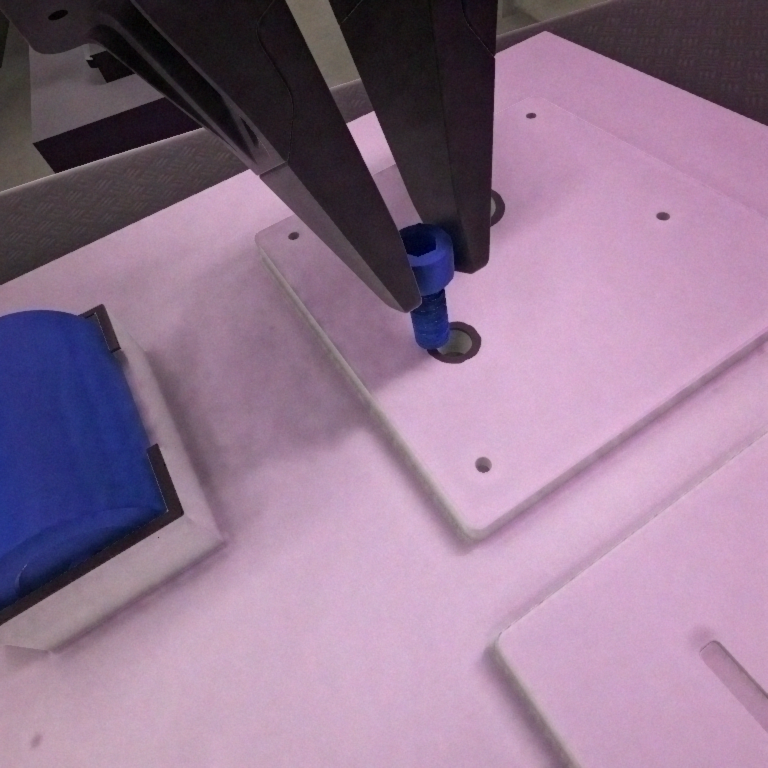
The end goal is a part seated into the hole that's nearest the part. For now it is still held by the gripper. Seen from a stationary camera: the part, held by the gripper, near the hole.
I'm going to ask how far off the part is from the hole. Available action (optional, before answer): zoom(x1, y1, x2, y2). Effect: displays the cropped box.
zoom(370, 200, 550, 380)
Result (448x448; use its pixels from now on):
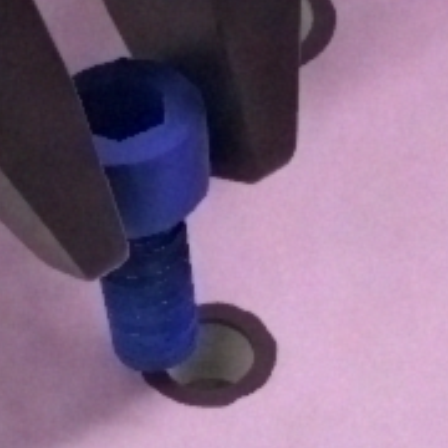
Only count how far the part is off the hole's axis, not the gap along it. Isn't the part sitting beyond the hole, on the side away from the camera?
Yes
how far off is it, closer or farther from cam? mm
farther, 0.9 mm
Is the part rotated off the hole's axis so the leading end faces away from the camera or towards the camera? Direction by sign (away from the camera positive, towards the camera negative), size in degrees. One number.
-3
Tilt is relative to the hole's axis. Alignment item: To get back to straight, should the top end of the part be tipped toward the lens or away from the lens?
The top end should be tipped 3° toward the lens.
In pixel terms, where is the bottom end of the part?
(156, 342)
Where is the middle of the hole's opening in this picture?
(207, 353)
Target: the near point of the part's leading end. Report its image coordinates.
(157, 376)
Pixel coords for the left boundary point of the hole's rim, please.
(161, 356)
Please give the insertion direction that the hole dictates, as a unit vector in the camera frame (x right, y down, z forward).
[0.13, 0.54, 0.83]
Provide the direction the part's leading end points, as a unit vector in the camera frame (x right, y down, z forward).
[0.16, 0.58, 0.80]
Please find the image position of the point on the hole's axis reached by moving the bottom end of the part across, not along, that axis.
(207, 346)
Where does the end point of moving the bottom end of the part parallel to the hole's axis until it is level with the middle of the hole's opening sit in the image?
(156, 349)
